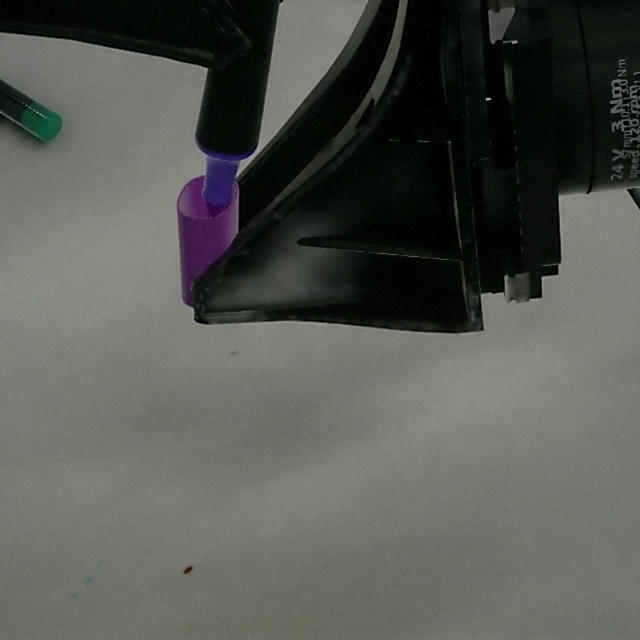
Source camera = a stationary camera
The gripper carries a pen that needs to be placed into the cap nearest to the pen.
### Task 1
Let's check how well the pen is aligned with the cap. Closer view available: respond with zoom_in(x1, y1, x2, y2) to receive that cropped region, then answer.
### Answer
zoom_in(130, 100, 350, 320)
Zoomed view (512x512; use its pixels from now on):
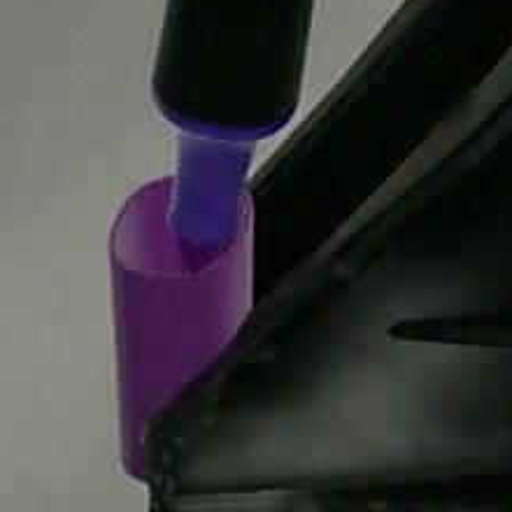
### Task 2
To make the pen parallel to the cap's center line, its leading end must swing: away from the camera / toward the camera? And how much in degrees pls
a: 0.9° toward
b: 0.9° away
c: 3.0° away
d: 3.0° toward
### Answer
d
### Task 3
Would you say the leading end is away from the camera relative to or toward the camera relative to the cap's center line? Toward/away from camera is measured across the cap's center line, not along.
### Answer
toward
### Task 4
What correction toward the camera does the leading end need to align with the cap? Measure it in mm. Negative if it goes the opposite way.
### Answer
-17
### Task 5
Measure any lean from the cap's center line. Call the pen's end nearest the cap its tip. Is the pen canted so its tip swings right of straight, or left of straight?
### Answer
Left
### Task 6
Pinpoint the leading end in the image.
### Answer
[193, 274]
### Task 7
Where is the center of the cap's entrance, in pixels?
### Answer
[180, 223]
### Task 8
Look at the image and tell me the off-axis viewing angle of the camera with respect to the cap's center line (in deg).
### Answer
62.2
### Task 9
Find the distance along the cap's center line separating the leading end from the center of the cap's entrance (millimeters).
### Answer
2
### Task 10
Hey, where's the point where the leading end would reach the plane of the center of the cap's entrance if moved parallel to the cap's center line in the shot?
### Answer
[194, 292]
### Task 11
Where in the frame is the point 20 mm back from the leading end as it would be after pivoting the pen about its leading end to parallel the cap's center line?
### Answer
[189, 121]
